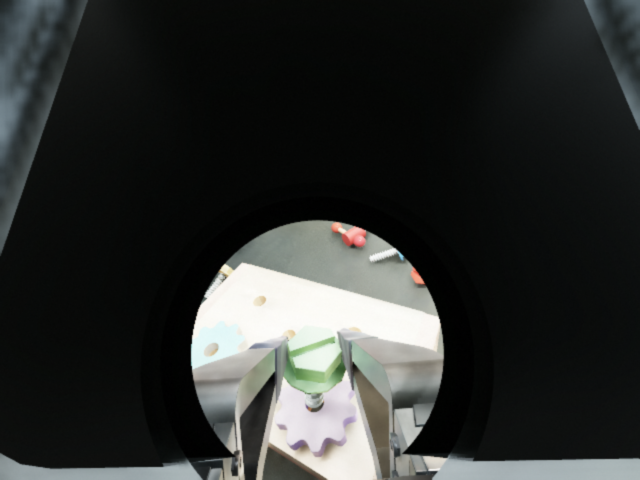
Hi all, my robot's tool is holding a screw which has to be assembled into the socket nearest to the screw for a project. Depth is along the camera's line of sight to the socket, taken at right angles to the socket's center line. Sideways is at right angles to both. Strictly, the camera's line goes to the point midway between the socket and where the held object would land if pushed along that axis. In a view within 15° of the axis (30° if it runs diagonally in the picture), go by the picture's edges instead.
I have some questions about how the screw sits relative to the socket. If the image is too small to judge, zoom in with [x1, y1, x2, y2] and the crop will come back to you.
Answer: [250, 330, 350, 430]
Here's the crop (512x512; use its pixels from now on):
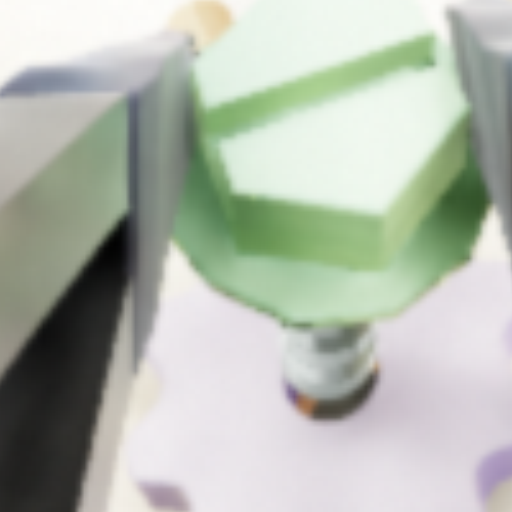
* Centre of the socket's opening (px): [330, 368]
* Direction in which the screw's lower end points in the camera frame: [-0.01, 0.79, 0.61]
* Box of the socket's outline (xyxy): [283, 317, 377, 420]
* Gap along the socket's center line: 4 mm
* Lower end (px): [323, 354]
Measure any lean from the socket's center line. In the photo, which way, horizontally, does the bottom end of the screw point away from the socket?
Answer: Left
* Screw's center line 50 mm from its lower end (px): [323, 129]
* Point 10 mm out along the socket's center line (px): [313, 331]
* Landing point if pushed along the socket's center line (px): [329, 368]
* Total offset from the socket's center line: 0 mm
